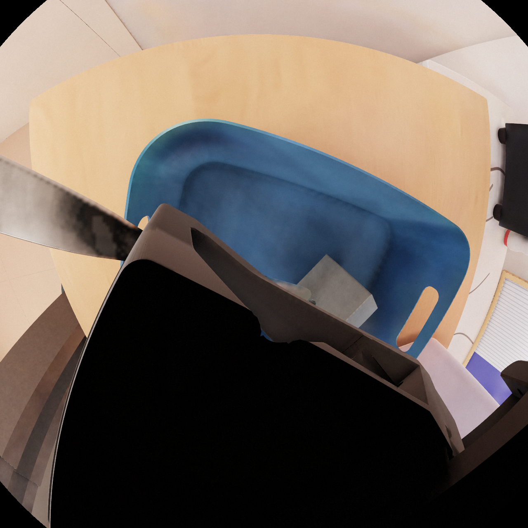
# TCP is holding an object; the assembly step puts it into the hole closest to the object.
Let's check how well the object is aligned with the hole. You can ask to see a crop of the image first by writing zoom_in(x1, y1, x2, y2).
zoom_in(250, 260, 350, 360)
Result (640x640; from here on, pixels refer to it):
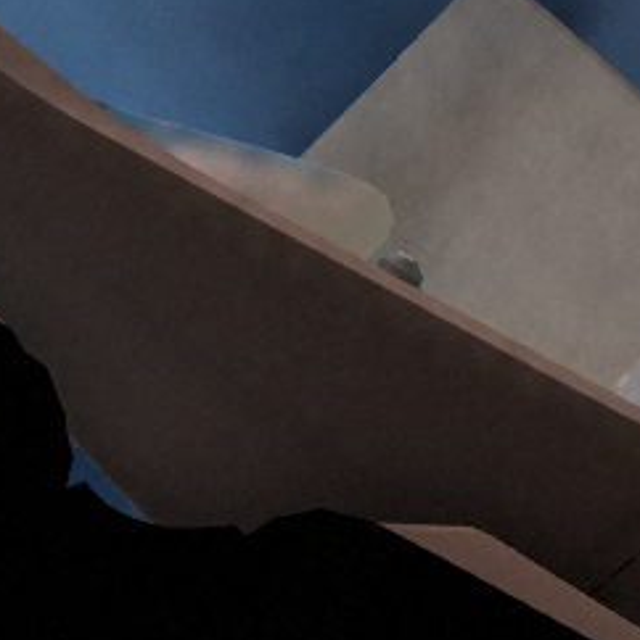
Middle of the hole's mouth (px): (362, 312)
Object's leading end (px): (360, 250)
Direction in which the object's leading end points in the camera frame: [0.53, 0.24, 0.82]
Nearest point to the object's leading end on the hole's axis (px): (324, 289)
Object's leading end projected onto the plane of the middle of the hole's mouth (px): (396, 275)
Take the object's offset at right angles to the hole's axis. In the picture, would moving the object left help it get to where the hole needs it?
Yes
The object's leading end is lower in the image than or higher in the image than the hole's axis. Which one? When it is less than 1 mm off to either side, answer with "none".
Higher
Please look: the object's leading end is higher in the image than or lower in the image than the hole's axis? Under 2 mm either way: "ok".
Higher
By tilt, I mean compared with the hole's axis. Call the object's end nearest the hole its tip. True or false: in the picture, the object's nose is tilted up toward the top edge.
True
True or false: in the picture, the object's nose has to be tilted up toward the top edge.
False
